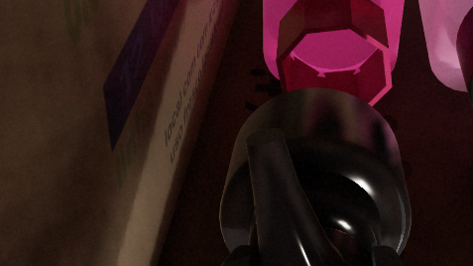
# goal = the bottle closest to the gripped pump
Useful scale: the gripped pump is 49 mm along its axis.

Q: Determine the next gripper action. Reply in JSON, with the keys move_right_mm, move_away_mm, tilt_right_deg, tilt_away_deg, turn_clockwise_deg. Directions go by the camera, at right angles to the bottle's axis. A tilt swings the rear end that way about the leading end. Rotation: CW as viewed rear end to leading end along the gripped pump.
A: {"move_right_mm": 4.2, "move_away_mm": -0.1, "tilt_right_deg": 0, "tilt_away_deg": 12, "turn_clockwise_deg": 0}

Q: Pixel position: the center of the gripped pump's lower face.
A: [316, 164]

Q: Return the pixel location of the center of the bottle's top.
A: [334, 74]

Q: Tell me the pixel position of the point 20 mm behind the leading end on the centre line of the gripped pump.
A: [315, 218]

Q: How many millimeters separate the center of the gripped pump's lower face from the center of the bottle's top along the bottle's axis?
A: 33 mm

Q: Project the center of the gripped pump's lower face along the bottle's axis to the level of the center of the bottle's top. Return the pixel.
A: [317, 74]

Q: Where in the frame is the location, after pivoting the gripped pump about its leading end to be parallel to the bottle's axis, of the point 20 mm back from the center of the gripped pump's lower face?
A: [314, 236]

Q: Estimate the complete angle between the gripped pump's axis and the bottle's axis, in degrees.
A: 12
